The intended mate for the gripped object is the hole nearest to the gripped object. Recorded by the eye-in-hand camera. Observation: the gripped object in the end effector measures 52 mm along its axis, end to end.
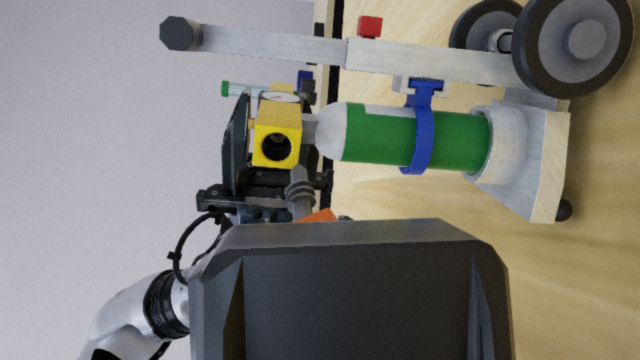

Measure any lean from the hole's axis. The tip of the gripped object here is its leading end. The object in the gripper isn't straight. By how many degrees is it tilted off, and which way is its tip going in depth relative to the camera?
15.2°, tip toward the camera

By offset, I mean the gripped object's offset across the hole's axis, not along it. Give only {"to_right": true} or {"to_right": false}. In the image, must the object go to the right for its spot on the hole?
{"to_right": false}

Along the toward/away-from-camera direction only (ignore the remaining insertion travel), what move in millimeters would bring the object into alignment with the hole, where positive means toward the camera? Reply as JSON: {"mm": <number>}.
{"mm": 7.4}

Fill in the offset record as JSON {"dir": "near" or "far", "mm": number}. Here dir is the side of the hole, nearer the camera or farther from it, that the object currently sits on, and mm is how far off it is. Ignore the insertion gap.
{"dir": "far", "mm": 7.4}
